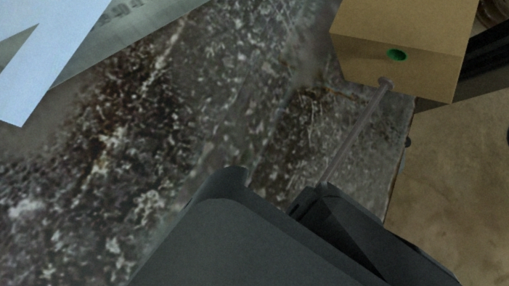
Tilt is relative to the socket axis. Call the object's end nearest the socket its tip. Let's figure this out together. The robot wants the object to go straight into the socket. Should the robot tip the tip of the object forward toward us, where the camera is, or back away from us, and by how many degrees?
Forward toward us, 2 degrees.
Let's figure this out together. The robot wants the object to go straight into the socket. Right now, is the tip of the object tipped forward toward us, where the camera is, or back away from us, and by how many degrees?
Back away from us, 2 degrees.
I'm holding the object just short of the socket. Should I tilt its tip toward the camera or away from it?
Toward the camera.
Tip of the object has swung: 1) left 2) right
2
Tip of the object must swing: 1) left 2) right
1
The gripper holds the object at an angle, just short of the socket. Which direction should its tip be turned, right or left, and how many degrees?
Left, 12 degrees
